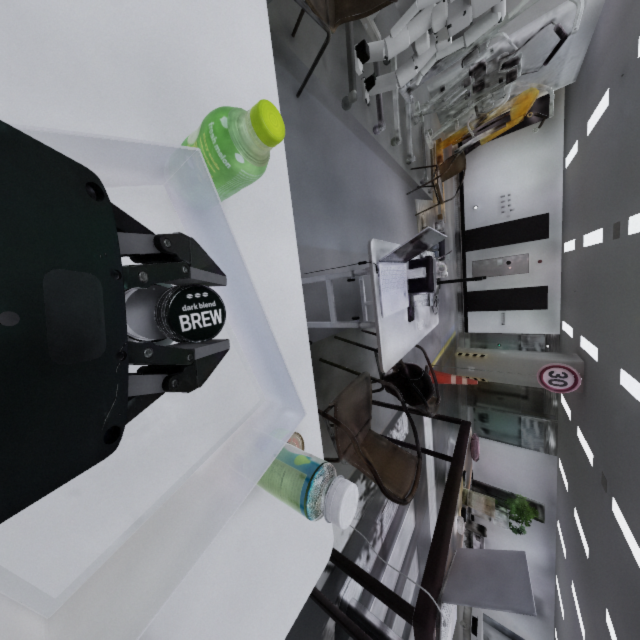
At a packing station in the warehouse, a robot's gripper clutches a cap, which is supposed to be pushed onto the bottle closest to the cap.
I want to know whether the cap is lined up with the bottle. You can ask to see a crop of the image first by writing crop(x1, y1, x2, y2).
crop(90, 230, 290, 430)
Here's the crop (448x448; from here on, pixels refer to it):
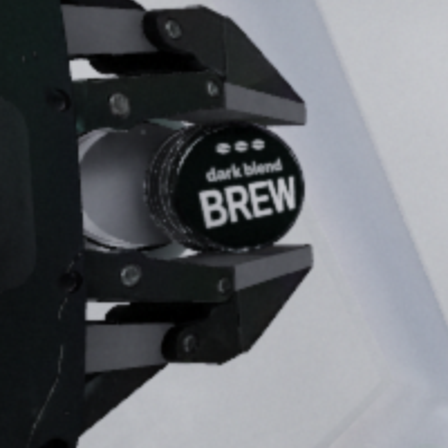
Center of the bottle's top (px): [153, 184]
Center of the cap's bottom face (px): [216, 188]
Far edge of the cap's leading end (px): [277, 183]
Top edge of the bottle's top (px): [145, 123]
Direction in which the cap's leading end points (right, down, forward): [-0.81, 0.00, 0.59]
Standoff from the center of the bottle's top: 3.0 mm
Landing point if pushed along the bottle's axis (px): [211, 188]

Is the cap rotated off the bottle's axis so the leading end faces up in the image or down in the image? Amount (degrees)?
Up, 1 degree

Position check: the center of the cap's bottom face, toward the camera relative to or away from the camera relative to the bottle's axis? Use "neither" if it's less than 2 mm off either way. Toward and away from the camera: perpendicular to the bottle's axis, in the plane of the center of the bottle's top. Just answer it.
Away

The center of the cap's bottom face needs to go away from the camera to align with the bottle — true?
No
